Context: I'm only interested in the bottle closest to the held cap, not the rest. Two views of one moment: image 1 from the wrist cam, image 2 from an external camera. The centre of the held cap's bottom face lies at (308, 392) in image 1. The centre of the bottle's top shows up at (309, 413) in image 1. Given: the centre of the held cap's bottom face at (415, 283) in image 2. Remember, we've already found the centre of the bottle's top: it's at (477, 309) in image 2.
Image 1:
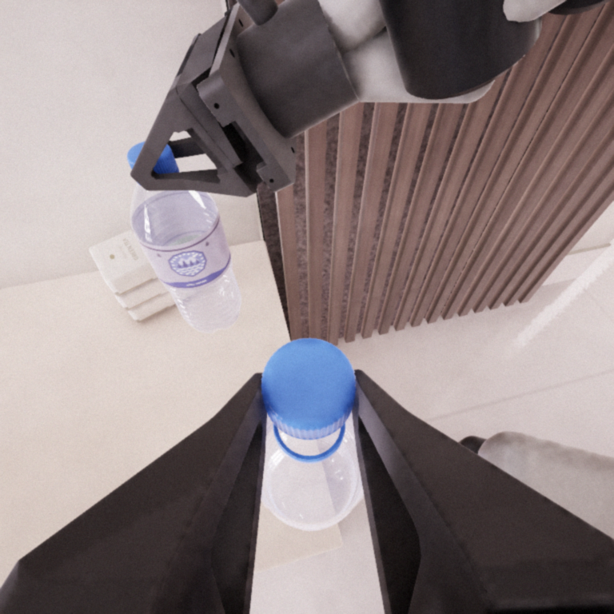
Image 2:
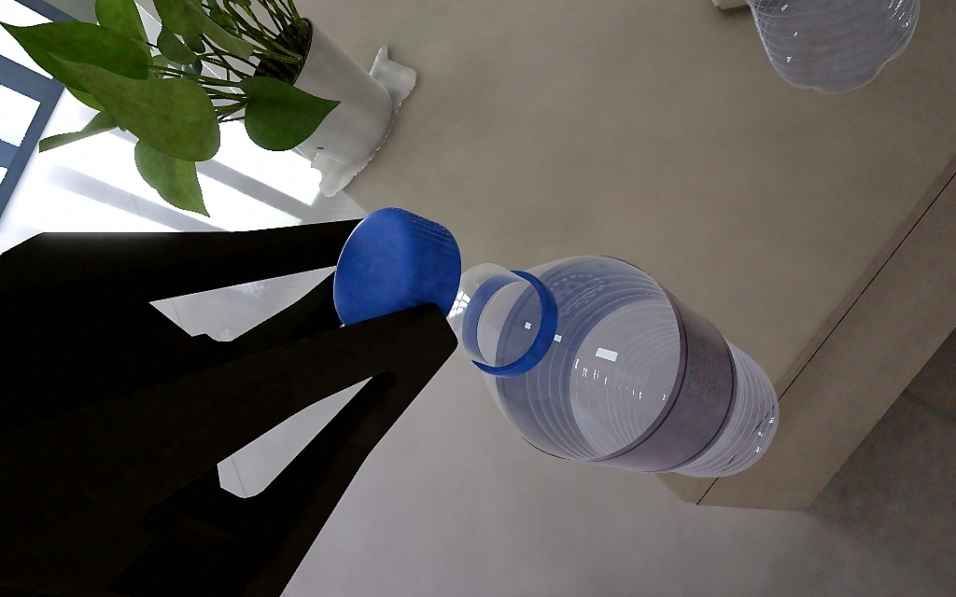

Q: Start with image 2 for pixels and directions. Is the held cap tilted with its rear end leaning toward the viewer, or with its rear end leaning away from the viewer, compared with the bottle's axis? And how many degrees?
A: away, 2°
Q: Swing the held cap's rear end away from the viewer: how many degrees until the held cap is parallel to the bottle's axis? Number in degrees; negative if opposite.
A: -2
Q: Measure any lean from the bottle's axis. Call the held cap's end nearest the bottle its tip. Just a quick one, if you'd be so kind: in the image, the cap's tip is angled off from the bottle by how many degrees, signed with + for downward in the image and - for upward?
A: -3°
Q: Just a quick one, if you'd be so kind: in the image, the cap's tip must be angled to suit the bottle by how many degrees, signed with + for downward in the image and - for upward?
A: +3°
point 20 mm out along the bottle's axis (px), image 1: (308, 395)
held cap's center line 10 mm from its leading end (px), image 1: (308, 382)
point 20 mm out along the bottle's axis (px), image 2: (423, 286)
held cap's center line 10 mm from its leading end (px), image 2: (381, 271)
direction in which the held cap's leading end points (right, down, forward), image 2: [0.67, 0.24, 0.70]
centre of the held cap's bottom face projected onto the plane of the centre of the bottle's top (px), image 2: (477, 310)
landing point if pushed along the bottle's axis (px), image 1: (309, 414)
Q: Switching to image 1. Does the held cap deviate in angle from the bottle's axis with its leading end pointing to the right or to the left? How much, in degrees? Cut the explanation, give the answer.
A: 0°
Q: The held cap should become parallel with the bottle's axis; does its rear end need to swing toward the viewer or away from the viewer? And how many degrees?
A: away, 4°
